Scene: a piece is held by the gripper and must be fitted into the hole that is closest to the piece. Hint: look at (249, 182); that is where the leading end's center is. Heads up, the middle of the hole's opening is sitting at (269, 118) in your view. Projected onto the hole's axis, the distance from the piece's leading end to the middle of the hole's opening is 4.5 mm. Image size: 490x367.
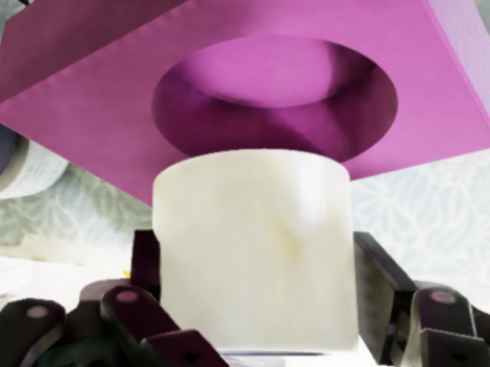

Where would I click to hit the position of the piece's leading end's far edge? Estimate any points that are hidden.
(247, 208)

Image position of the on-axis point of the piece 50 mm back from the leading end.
(252, 353)

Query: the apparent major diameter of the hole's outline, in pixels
246 px

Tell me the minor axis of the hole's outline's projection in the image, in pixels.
139 px

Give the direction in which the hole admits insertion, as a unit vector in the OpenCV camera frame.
[0.10, -0.93, 0.34]

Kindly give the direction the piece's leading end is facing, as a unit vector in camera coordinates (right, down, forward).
[0.01, -0.98, 0.21]

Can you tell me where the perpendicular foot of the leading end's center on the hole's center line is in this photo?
(269, 133)

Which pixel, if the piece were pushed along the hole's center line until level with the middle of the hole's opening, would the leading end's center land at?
(249, 169)

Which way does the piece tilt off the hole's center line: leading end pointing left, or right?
Left

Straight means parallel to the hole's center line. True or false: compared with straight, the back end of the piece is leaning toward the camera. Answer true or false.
false

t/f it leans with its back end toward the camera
false

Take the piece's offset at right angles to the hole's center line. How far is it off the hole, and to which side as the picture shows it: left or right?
4.7 mm to the left

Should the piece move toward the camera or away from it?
toward

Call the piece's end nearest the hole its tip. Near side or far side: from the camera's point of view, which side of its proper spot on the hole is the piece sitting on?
Far side
